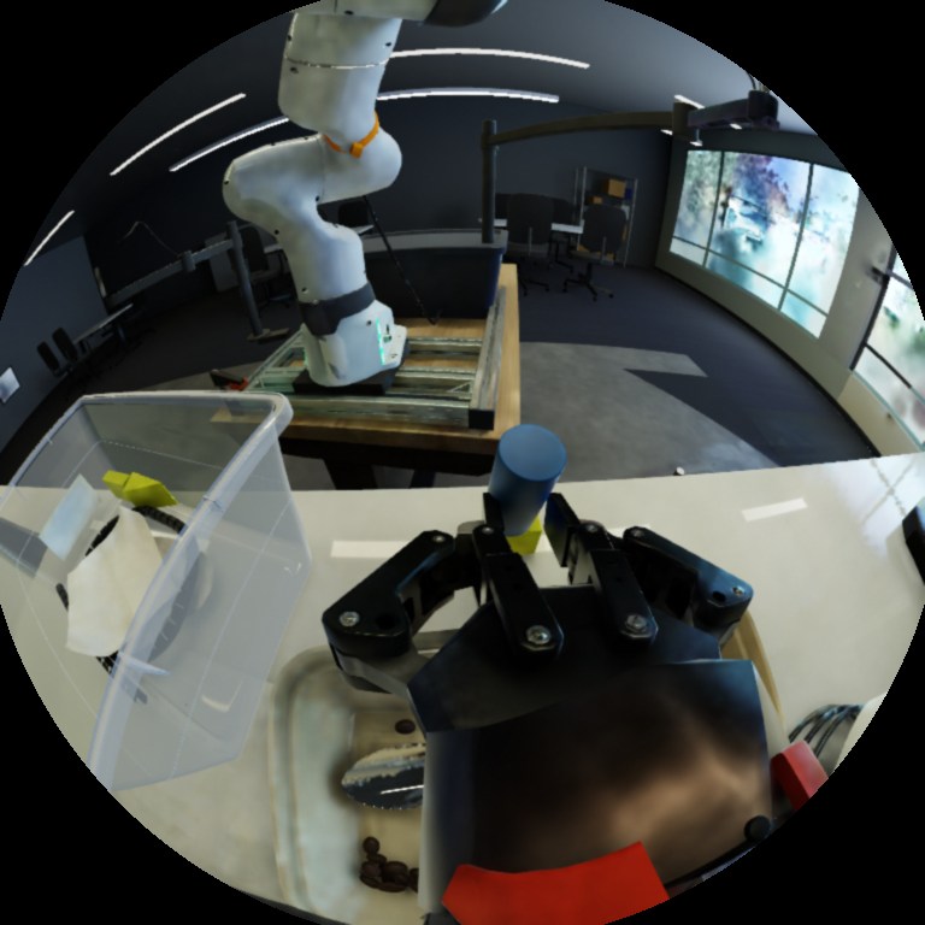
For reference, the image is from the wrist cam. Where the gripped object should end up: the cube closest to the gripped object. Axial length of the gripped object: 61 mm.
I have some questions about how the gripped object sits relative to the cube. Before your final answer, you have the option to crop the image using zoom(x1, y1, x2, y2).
zoom(440, 380, 640, 580)
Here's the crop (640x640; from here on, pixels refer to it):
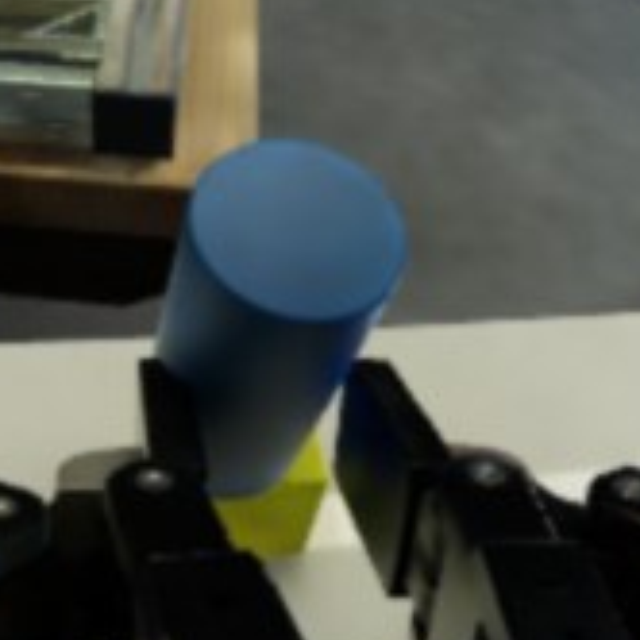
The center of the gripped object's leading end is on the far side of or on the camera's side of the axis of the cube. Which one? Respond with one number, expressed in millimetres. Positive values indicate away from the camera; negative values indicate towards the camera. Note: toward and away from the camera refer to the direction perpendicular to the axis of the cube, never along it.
-4.3
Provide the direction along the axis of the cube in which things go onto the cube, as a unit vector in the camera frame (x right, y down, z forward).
[0.01, 0.70, 0.72]
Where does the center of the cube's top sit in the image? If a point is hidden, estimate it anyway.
(241, 426)
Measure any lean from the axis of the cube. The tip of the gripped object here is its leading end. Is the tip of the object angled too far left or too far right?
Too far left
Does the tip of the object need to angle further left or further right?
Further right
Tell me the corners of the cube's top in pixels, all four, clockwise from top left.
(155, 374), (296, 361), (332, 481), (178, 499)
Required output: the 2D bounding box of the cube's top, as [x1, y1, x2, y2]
[155, 361, 332, 499]
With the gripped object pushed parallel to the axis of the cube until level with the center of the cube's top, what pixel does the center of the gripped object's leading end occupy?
(218, 442)
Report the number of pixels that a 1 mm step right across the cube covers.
5.4
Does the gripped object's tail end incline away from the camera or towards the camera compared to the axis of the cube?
Towards
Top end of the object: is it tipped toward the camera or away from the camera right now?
toward
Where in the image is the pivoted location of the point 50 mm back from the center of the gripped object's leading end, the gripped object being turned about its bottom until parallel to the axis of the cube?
(254, 220)
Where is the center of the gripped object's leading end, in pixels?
(221, 423)
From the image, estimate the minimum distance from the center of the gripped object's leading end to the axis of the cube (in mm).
5.7 mm
